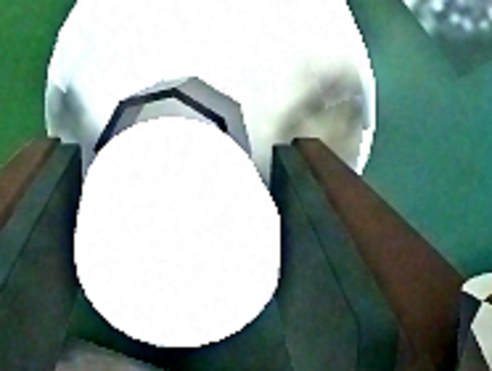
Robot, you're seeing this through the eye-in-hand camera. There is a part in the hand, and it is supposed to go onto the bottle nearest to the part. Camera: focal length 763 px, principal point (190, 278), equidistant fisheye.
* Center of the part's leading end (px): (172, 208)
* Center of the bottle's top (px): (164, 161)
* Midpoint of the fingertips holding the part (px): (176, 209)
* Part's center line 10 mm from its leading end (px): (172, 229)
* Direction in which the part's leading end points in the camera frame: [-0.02, -0.39, 0.92]
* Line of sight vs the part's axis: 17°
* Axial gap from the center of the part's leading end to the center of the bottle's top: 4.6 mm
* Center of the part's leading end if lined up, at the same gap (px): (156, 168)
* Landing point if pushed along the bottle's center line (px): (179, 200)
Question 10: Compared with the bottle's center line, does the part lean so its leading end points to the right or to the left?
Left
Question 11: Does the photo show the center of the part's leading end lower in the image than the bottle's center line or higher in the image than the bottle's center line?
Lower
